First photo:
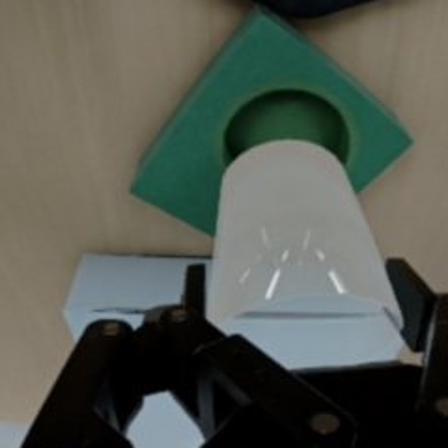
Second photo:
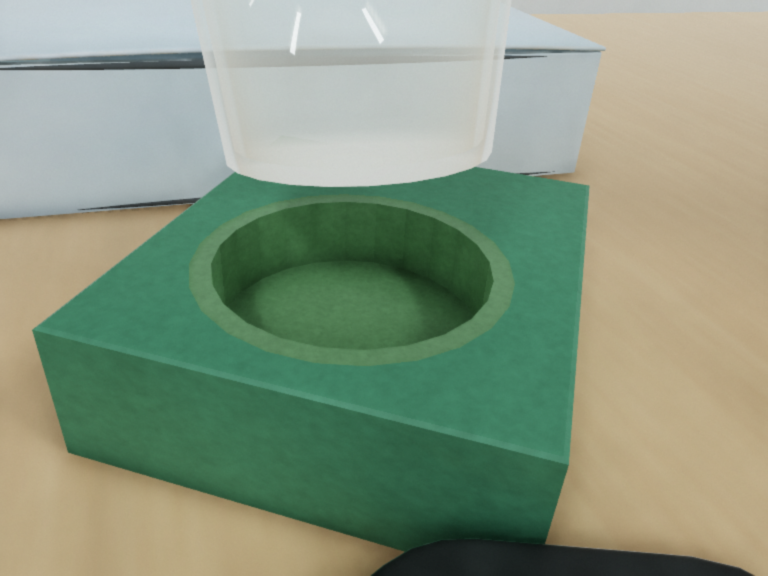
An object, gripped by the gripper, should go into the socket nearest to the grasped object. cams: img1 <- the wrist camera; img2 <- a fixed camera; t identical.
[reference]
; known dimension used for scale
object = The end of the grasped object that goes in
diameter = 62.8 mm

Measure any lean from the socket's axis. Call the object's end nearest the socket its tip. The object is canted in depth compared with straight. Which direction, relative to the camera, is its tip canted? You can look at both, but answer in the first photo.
Toward the camera
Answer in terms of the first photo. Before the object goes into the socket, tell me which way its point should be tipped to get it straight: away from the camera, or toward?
Away
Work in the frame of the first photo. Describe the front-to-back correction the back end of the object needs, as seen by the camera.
Leaning toward the camera
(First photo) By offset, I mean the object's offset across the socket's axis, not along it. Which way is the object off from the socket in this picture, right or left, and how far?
Left, 4.9 mm
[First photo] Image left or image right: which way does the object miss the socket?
Image left
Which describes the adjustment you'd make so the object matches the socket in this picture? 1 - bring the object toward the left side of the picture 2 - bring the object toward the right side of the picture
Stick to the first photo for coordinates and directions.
2
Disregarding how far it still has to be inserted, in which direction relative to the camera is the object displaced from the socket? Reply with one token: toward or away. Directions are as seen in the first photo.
away
